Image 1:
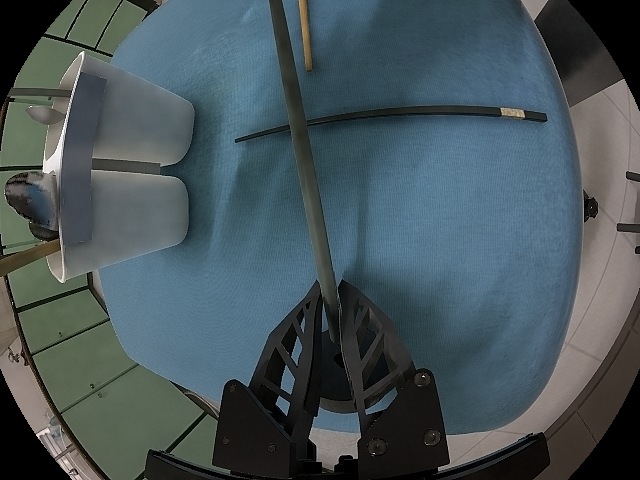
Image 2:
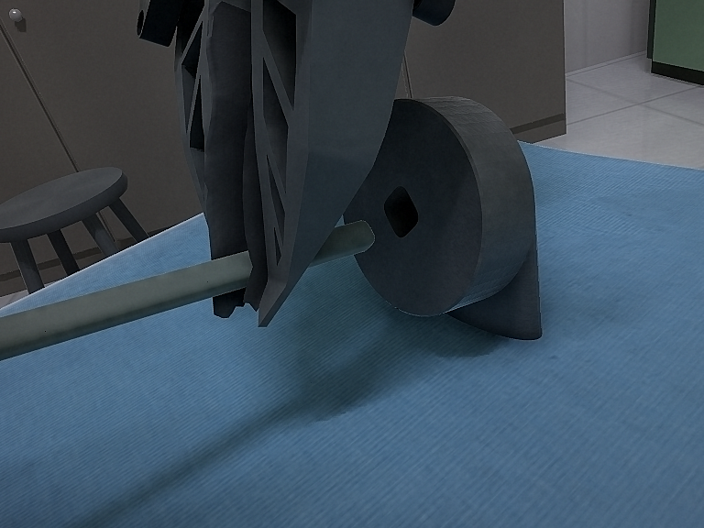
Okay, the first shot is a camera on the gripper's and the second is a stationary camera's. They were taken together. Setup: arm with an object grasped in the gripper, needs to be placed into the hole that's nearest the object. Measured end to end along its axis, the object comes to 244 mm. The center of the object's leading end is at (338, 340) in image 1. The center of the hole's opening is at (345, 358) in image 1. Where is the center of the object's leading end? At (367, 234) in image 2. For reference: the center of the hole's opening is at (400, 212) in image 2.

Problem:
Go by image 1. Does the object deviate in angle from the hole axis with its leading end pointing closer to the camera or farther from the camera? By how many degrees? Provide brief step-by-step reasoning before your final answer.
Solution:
If it were straight, the object would be seen about 42° from end-on
It's seen about 45° from end-on
Its tail end leans 45 - 42 = 3° farther from the camera, so its leading end points closer to the camera
Answer: closer, 3 degrees
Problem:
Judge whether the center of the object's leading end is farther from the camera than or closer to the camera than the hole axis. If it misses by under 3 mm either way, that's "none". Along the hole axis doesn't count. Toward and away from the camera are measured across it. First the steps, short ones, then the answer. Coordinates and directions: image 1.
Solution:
Image 1: leading end at (338, 340), hole at (345, 358)
Image 2: leading end at (367, 234), hole at (400, 212)
Let g be the gap along the axis, d the offset away from image 1's camera, and s the offset to the right in image 1
s ≈ -2.4 mm
In image 1 it looks 11.2 mm out along the axis: 0.61 g + 0.79 d + 0.01 s = 11.2
In image 2 it looks 3.9 mm across the axis (down is positive): 1.0 d - 0.06 s = 3.9
Solving: g = 13.5 mm, d = 3.8 mm
Answer: farther
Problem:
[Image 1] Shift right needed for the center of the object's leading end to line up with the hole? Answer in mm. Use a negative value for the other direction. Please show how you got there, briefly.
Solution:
Leading end at (338, 340), hole at (345, 358)
Gap along the axis ≈ 13.6 mm
Pushed straight in, it lands at (340, 354)
Its miss has a component of 4.0 px left
Scale that way ≈ 1.67 px/mm
Offset = 4.0 / 1.67 = 2.4 mm
Answer: 2.4
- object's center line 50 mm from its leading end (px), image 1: (323, 263)
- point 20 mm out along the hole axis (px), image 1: (341, 336)
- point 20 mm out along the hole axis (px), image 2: (338, 224)
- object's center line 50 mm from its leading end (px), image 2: (169, 290)
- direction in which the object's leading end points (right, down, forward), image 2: [0.80, -0.25, 0.54]
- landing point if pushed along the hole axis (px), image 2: (408, 225)
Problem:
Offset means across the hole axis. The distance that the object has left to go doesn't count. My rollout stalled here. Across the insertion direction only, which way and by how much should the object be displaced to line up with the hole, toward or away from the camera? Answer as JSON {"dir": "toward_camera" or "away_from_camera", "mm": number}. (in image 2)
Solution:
{"dir": "away_from_camera", "mm": 2.1}
